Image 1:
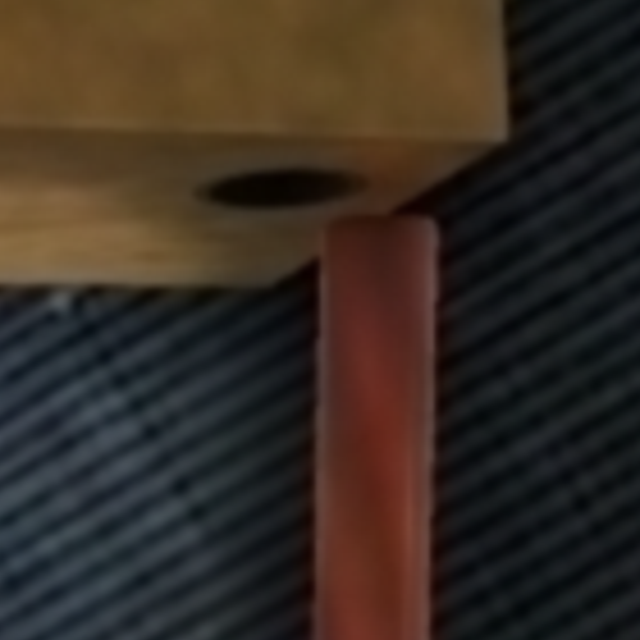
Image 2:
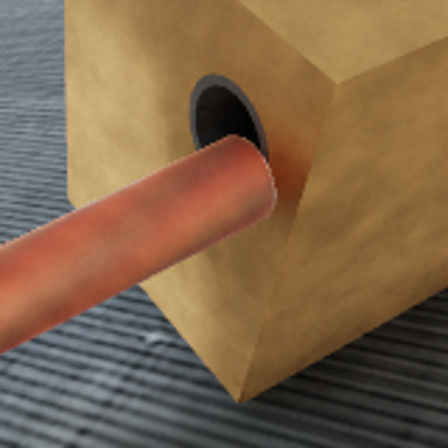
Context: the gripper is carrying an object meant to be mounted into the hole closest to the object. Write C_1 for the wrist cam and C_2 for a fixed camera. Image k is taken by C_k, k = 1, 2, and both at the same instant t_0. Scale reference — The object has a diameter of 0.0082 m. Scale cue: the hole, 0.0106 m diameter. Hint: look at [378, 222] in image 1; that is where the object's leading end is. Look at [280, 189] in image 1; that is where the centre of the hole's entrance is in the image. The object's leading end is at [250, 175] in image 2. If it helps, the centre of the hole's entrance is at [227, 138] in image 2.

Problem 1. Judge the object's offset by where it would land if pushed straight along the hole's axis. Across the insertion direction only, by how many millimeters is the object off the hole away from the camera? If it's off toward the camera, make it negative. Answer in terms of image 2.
-6 mm

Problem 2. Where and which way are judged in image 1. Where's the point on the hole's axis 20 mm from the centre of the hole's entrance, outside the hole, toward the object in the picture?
[294, 465]

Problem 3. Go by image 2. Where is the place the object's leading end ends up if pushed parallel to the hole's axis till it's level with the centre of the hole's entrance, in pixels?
[273, 165]

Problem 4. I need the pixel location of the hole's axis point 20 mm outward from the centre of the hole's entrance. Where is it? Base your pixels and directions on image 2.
[52, 214]

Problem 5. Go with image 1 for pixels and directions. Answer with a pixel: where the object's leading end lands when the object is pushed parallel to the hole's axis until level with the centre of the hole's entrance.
[376, 185]

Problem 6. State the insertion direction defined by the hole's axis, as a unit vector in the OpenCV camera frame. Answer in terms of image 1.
[-0.05, -1.00, 0.03]

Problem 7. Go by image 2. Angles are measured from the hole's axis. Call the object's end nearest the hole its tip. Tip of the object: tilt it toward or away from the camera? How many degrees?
Away, 5.7°

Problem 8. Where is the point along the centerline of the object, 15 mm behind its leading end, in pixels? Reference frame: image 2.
[110, 245]

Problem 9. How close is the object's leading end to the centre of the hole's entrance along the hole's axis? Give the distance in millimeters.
3 mm

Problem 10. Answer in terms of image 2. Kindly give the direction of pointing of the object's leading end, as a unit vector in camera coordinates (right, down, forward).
[0.86, -0.46, 0.22]

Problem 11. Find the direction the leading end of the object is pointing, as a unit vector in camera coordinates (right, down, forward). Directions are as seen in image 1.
[0.01, -1.00, -0.06]

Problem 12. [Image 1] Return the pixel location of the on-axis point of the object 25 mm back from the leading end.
[372, 568]

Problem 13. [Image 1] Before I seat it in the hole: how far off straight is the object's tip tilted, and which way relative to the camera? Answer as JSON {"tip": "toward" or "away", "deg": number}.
{"tip": "toward", "deg": 4.6}

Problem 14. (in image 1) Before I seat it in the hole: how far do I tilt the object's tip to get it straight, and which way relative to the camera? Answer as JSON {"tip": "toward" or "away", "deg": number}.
{"tip": "away", "deg": 4.6}

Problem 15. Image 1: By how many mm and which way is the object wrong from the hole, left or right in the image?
7 mm right

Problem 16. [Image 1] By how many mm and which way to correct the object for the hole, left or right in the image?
7 mm left
